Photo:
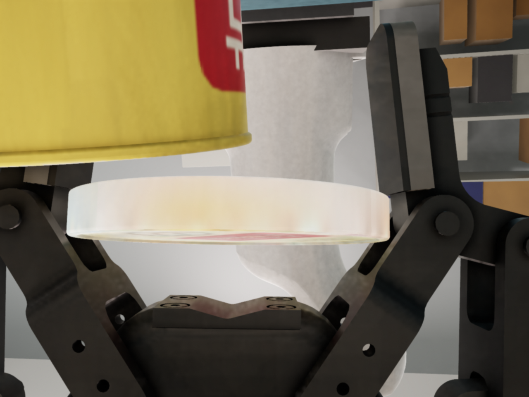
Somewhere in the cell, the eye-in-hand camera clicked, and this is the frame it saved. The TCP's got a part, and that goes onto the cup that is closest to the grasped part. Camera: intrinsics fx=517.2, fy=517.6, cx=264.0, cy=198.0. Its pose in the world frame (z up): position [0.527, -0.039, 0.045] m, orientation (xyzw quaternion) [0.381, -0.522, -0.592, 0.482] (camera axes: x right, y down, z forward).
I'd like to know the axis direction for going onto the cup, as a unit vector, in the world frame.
[0.00, 0.00, -1.00]
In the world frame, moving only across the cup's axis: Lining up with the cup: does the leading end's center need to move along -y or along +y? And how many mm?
26.9 mm +y
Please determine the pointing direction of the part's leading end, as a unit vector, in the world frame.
[-0.29, 0.01, -0.96]
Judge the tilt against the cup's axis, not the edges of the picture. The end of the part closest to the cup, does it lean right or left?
It leans right.
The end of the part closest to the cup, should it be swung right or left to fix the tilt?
It should be swung left.
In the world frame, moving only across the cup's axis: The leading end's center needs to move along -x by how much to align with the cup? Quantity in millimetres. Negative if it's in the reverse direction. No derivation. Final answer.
-8.3
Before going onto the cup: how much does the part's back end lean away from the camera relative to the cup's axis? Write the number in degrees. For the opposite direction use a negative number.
-16
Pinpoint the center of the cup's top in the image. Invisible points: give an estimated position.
(103, 150)
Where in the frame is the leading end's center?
(231, 200)
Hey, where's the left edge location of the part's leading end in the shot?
(71, 196)
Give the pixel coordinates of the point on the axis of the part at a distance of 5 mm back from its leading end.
(231, 222)
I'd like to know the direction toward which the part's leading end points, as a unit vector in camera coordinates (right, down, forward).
[0.01, -0.99, 0.12]
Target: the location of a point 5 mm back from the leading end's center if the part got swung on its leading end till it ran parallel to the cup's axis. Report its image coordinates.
(233, 222)
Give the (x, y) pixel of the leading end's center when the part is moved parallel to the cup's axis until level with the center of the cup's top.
(228, 143)
